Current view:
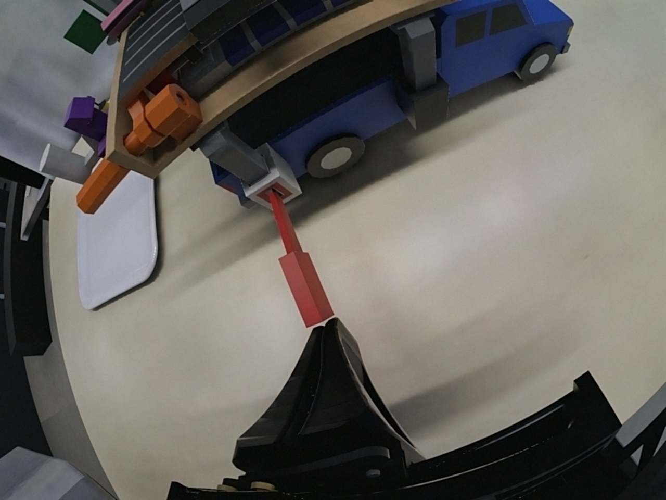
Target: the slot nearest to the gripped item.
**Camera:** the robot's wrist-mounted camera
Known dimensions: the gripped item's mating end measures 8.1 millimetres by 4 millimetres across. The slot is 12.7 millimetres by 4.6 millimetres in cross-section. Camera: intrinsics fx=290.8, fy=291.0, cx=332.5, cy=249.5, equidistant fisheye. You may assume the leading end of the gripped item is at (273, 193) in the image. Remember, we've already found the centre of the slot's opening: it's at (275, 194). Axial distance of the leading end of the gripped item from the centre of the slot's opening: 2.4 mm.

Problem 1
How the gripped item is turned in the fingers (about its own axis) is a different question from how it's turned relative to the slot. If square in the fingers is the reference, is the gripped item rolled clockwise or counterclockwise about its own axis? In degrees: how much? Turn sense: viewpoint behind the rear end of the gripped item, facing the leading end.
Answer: Can't tell exactly from this view: somewhere between 16° clockwise and 16° counterclockwise. A closer look or another angle would help.
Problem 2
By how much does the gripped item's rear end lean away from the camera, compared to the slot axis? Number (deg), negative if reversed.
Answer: 5
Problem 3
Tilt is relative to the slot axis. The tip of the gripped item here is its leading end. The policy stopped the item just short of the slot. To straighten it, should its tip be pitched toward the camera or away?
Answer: Its tip should be pitched away from the camera.
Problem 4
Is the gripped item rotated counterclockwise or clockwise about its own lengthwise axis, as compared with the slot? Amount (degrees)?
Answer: Unclear from this view: somewhere between 8° clockwise and 24° counterclockwise. A closer look or another angle would help.
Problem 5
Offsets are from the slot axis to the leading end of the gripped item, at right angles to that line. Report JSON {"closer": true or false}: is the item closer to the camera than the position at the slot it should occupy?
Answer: {"closer": true}
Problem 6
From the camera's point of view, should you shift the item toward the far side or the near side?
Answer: The far side
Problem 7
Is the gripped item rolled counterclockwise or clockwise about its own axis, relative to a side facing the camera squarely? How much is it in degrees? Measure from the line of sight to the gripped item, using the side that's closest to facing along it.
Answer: Unclear from this view: somewhere between 3° counterclockwise and 34° counterclockwise. A closer look or another angle would help.
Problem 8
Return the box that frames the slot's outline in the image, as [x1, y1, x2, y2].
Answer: [265, 188, 284, 199]
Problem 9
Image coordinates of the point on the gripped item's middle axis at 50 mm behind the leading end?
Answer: (307, 278)
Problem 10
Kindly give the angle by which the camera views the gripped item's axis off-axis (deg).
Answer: 66°
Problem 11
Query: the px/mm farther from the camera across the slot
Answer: 0.8
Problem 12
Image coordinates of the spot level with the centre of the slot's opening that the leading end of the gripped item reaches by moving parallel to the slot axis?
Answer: (271, 189)
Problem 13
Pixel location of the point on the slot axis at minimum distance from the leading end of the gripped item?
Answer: (276, 197)
